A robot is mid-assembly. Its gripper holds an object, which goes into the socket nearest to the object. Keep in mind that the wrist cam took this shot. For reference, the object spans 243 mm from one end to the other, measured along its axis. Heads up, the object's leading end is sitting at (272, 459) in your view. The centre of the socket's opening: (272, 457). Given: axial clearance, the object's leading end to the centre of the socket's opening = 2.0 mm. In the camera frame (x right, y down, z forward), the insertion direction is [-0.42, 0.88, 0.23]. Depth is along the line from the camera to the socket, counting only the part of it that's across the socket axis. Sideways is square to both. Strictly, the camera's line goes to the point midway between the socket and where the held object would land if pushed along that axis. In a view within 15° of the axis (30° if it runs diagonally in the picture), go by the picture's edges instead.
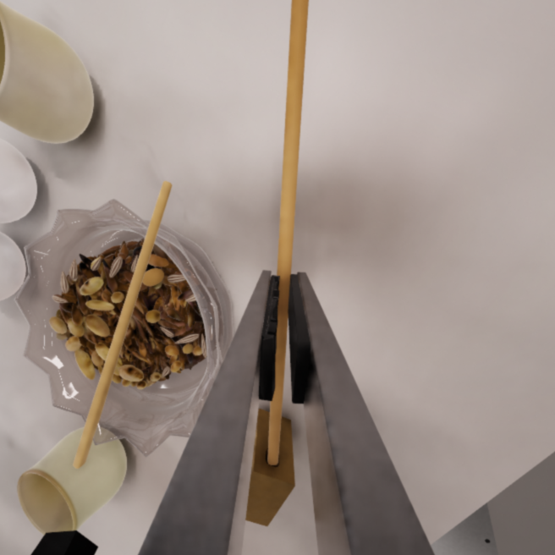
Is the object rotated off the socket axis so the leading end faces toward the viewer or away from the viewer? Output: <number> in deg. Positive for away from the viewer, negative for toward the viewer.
16.2
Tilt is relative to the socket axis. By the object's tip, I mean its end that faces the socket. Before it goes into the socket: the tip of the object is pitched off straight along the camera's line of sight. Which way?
Away from the lens
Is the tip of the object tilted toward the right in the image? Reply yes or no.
yes
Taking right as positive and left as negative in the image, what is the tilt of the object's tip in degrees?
16.1°
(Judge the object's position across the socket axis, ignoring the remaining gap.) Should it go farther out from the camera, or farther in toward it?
Farther out from the camera, 2.7 mm.
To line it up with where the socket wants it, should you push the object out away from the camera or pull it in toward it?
Push out
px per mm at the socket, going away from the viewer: 1.4
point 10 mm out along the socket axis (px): (278, 447)
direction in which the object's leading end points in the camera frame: [-0.05, 0.94, 0.34]
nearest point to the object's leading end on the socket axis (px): (273, 455)
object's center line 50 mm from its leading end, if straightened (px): (307, 403)
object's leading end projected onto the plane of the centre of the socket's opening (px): (271, 461)
